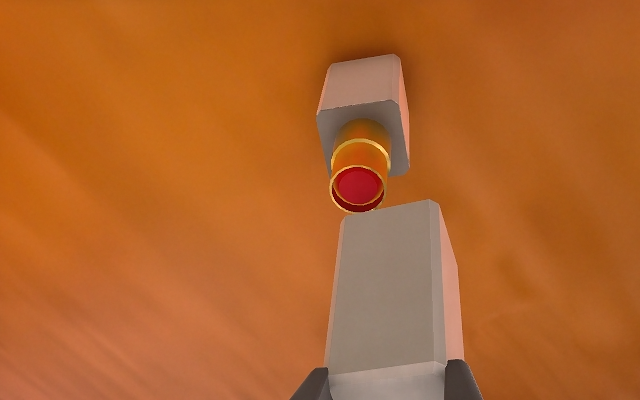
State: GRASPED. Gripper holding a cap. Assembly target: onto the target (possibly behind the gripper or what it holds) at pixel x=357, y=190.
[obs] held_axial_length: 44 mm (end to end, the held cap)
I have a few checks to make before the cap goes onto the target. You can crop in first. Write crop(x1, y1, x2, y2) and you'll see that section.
crop(250, 10, 640, 400)
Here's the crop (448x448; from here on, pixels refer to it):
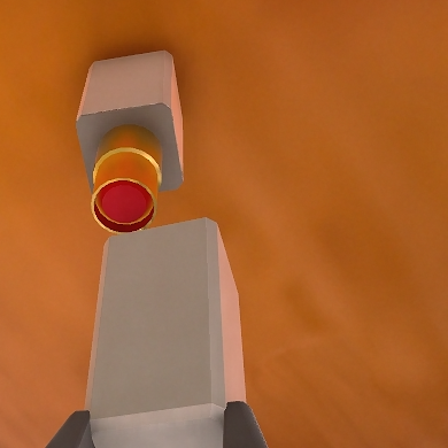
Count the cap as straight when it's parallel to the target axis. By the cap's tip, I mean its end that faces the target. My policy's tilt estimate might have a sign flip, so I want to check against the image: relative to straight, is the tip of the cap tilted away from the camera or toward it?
The tip is tilted toward the camera.
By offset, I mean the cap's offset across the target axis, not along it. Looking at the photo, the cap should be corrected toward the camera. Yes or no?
Yes
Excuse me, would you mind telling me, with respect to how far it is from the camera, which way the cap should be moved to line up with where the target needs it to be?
Nearer the camera
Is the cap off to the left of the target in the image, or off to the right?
It's off to the right.
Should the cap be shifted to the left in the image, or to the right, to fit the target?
It should be shifted to the left.
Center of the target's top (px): [123, 207]
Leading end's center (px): [172, 270]
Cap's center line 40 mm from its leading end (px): [168, 443]
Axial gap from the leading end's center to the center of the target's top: 12.7 mm
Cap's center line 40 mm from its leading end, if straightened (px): [170, 423]
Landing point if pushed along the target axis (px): [172, 234]
